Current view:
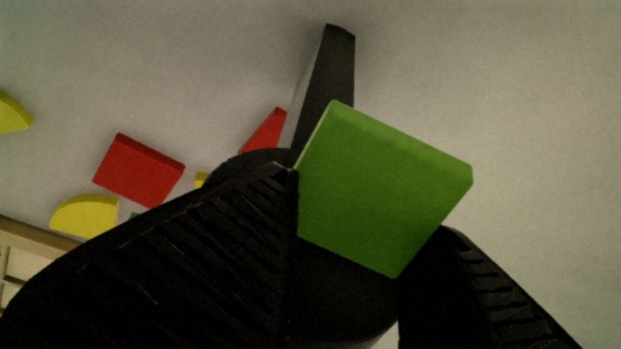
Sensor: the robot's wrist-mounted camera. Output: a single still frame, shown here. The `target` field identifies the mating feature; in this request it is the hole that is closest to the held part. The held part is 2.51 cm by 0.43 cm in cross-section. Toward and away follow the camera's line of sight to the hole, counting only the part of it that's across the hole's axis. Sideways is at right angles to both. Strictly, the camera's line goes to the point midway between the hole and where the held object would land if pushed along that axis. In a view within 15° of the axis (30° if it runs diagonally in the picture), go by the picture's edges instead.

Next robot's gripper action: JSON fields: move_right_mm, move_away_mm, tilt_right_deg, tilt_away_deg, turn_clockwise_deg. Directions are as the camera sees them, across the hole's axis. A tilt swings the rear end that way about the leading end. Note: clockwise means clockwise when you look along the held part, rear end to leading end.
{"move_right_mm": -4.3, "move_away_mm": 5.2, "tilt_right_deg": 1, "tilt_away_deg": -6, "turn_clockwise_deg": -5}

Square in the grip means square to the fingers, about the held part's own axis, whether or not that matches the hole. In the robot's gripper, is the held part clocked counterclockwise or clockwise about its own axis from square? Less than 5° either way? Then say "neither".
clockwise

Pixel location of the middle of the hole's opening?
[310, 234]

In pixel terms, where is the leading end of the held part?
[332, 244]

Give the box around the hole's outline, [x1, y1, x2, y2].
[241, 199, 374, 269]

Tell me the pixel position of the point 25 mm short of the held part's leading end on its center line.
[403, 141]

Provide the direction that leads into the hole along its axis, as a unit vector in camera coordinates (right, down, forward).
[-0.38, 0.64, 0.67]

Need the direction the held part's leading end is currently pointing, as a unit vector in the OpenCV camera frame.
[-0.41, 0.69, 0.60]

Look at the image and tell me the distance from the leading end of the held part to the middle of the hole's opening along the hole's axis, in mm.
6.8 mm

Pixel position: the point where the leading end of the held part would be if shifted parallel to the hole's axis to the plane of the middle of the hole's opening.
[318, 264]

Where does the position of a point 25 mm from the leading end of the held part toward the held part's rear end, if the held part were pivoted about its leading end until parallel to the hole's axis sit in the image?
[400, 150]
